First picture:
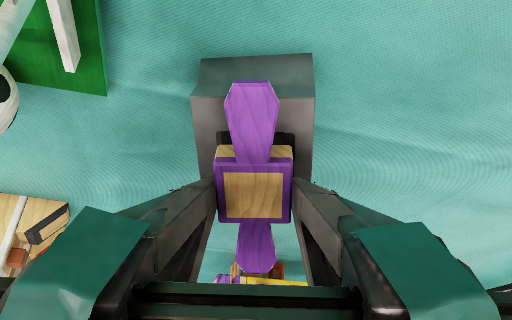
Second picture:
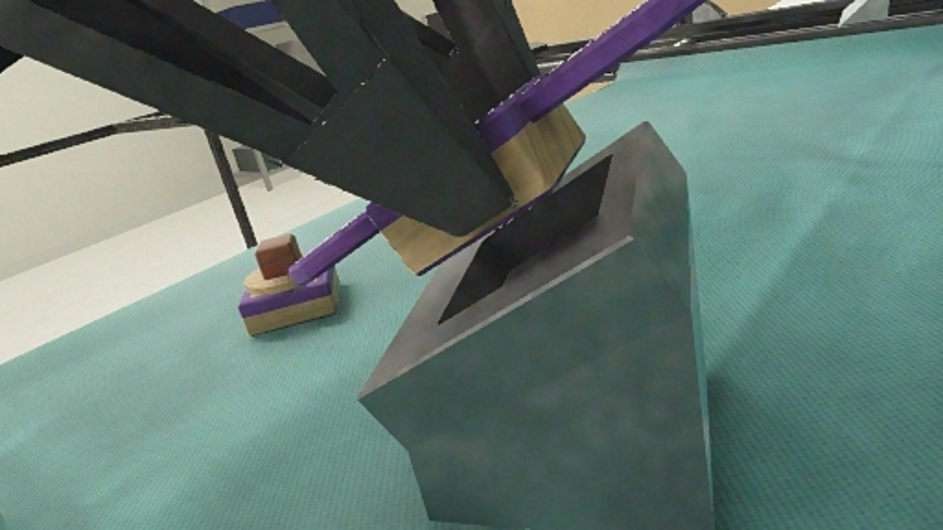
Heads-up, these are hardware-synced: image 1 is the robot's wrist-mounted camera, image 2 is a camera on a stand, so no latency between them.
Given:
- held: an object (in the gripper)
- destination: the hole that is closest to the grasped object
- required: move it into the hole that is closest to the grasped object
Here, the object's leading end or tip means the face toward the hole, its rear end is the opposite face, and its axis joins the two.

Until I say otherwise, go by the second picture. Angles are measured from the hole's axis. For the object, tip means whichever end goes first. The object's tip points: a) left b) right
a

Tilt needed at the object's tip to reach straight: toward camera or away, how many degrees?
Away, 4°

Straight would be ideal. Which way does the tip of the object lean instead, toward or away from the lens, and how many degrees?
Toward the lens, 4°
